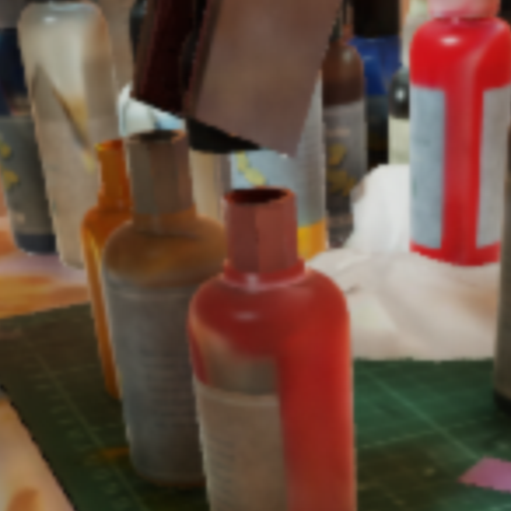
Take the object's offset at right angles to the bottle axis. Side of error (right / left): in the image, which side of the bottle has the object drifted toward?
Left
